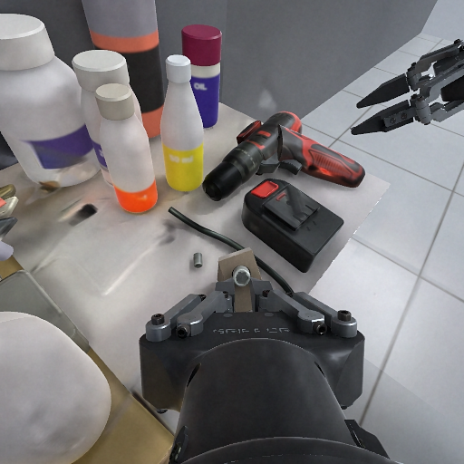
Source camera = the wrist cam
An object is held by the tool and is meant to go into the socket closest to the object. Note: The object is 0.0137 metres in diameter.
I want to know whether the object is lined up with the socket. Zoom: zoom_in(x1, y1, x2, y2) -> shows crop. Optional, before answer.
zoom_in(190, 220, 290, 320)
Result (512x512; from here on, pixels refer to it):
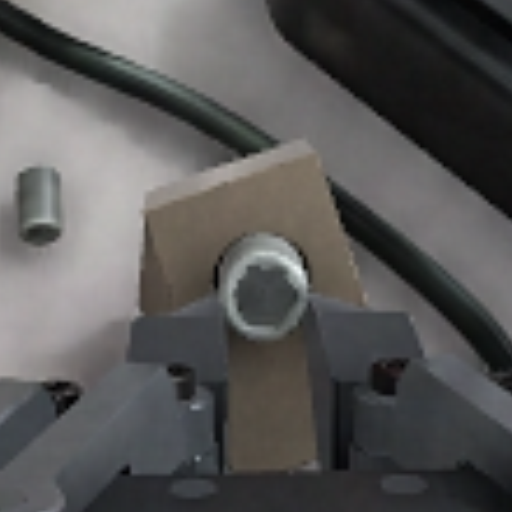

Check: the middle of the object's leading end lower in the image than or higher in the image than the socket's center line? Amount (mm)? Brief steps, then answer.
Leading end at (261, 274), socket at (262, 282)
Gap along the axis ≈ 0.8 mm
Pushed straight in, it lands at (261, 273)
Its miss has a component of 9.3 px up in the image
Scale that way ≈ 6.02 px/mm
Offset = 9.3 / 6.02 = 1.5 mm
Answer: higher, 1.5 mm
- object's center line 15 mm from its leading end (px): (263, 294)
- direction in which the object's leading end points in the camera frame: [0.01, -0.06, 1.00]
